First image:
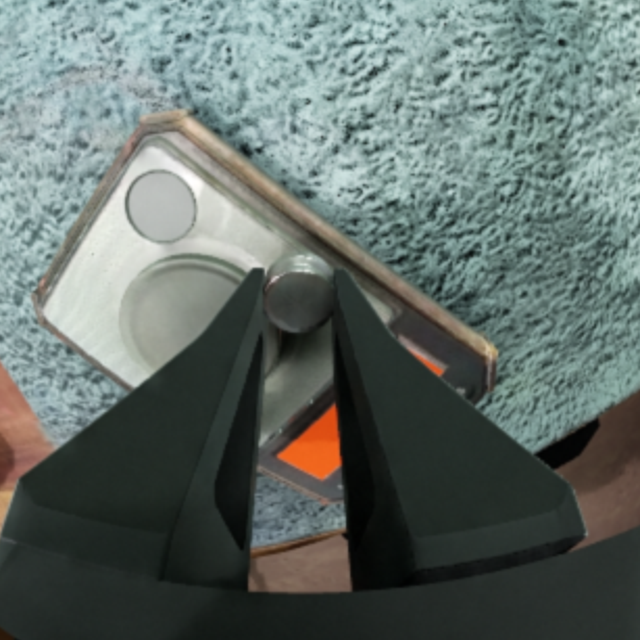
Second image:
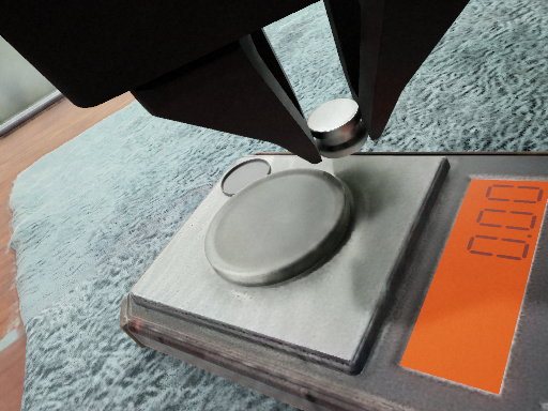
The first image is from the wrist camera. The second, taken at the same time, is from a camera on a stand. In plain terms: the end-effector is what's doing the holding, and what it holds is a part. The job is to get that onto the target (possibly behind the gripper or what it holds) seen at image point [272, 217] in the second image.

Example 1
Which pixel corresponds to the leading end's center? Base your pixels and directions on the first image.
(299, 281)
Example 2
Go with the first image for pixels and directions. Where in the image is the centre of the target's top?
(196, 335)
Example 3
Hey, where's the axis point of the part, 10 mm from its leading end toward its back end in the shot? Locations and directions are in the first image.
(298, 301)
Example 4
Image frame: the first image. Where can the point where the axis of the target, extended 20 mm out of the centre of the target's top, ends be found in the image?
(179, 376)
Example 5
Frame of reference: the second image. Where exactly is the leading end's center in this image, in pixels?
(342, 141)
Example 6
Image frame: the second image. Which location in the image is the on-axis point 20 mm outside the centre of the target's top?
(243, 166)
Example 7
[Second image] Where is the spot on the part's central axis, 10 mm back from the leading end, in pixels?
(332, 116)
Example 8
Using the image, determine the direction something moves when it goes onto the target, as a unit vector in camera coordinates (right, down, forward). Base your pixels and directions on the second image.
[0.39, 0.72, 0.58]
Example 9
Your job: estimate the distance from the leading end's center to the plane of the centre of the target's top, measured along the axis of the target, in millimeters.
3.6 mm
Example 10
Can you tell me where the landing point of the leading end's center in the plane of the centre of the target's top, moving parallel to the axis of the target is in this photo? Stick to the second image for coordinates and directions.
(345, 150)
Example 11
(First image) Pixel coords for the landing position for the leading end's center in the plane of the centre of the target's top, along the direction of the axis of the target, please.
(299, 276)
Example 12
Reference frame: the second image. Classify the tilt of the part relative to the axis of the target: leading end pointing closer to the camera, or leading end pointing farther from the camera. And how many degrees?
Farther, 3°
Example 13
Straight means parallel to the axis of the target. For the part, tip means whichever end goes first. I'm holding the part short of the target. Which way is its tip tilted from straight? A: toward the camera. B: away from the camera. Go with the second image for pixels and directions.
B
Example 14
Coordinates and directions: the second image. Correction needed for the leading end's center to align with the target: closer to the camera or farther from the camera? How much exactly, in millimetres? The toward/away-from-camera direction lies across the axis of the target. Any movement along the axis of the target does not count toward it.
Closer, 16.3 mm
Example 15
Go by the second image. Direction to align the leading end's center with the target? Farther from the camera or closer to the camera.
Closer
